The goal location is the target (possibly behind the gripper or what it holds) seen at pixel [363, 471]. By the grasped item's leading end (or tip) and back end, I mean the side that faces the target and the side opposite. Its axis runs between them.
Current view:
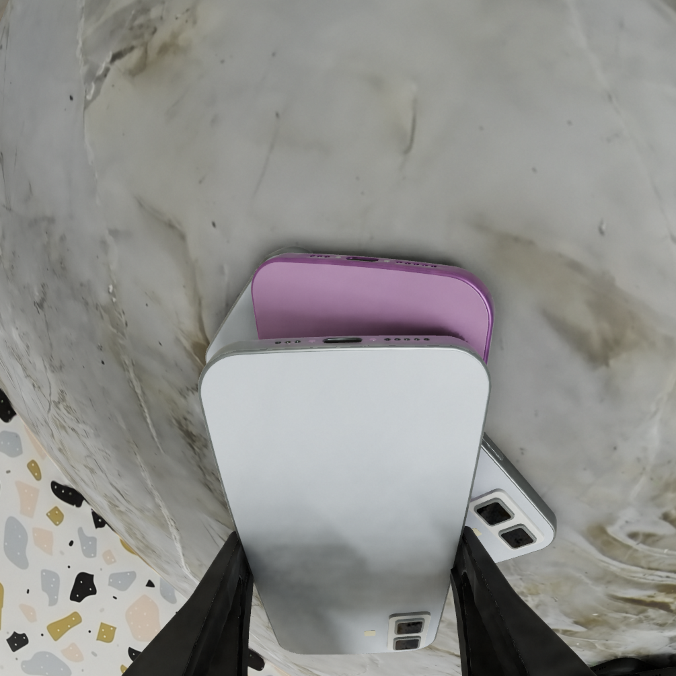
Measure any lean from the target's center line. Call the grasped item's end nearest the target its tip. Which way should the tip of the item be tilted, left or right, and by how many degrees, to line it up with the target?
Right, 20 degrees

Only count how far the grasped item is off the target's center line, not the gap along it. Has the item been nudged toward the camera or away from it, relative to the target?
Away from it

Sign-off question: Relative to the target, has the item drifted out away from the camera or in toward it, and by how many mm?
Out away from the camera, 10.6 mm

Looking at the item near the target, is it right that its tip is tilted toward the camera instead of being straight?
No

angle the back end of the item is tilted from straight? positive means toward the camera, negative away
+14°

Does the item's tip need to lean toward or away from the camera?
It needs to lean toward the camera.

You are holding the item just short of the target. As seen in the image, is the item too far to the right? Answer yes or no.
Yes

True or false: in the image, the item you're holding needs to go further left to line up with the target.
True

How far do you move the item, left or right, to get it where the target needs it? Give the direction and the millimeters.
8.3 mm left
